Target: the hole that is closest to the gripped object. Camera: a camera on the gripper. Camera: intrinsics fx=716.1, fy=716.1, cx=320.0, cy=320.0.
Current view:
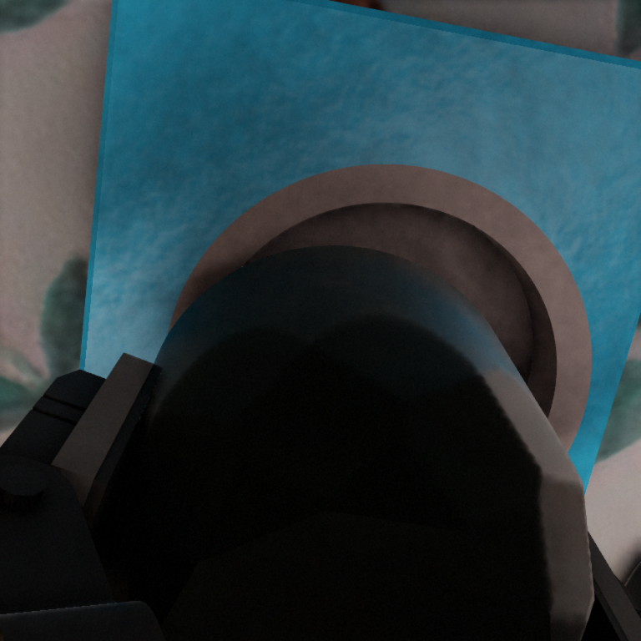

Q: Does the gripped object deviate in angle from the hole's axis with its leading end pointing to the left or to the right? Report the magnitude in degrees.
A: Right, 1°
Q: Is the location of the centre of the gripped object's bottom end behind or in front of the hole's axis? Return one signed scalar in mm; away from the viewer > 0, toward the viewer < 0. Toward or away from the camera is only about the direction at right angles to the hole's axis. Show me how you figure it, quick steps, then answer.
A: Leading end at [331, 426], hole at [379, 382]
Gap along the axis ≈ 8.8 mm
Pushed straight in, it lands at [329, 409]
Its miss has a component of 17.0 px away from the viewer
Scale that way ≈ 4.28 px/mm
Offset = 17.0 / 4.28 = 4.0 mm
Answer: 4.0
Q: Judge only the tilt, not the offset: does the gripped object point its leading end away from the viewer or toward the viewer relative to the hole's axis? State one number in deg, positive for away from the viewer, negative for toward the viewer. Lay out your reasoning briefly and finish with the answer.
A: If it were straight, the gripped object would be seen about 25° from end-on
It's seen about 27° from end-on
Its rear end leans 27 - 25 = 2° away from the viewer, so its leading end points toward the viewer
Answer: -2
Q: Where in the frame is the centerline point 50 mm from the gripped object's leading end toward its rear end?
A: [343, 591]
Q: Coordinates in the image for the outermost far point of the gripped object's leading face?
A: [364, 576]
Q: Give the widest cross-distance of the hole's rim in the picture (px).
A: 358 px
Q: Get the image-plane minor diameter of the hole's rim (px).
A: 332 px
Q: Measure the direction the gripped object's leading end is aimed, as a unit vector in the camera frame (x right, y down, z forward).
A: [-0.02, -0.32, 0.95]
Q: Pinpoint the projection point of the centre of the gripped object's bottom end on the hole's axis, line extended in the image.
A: [384, 397]
